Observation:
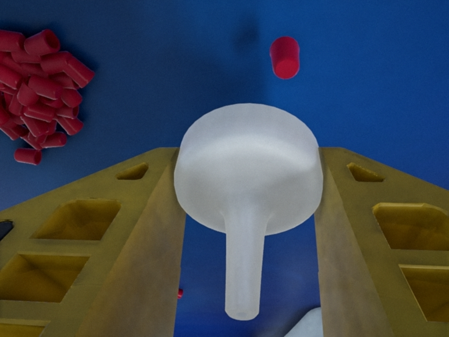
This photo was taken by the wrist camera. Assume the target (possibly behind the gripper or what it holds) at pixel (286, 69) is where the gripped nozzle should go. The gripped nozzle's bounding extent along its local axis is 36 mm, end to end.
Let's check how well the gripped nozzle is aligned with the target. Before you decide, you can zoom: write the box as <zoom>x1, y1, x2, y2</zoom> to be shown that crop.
<zoom>110, 30, 380, 300</zoom>
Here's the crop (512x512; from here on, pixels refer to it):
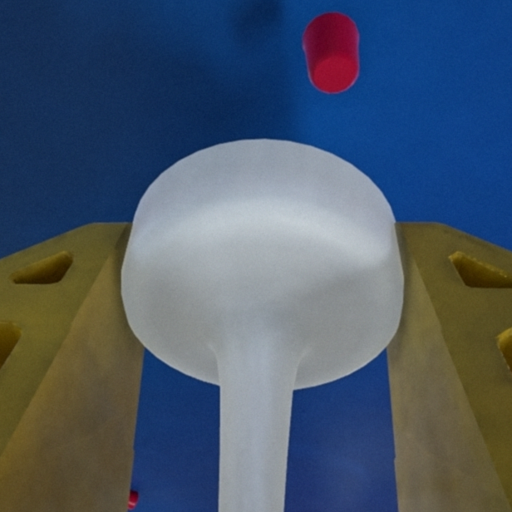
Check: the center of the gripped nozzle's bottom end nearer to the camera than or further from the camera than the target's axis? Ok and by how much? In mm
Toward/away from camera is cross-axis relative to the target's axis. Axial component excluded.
5.9 mm further
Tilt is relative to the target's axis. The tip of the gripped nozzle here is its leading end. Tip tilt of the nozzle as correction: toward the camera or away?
As correction, the tip should be tilted 2° toward the camera.
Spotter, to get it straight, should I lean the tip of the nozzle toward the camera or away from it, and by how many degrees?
Toward the camera, 2°
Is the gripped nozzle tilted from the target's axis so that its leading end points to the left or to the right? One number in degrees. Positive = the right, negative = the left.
1
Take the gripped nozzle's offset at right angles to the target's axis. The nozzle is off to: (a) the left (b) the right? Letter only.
a
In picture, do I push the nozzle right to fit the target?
Yes
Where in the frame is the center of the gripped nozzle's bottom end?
(262, 246)
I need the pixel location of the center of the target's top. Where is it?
(334, 75)
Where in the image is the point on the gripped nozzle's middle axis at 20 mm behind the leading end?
(256, 382)
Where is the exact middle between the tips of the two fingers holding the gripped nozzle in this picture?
(262, 251)
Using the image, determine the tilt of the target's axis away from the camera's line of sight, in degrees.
32
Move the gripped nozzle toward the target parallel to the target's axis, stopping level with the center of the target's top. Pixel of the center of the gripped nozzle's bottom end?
(265, 114)
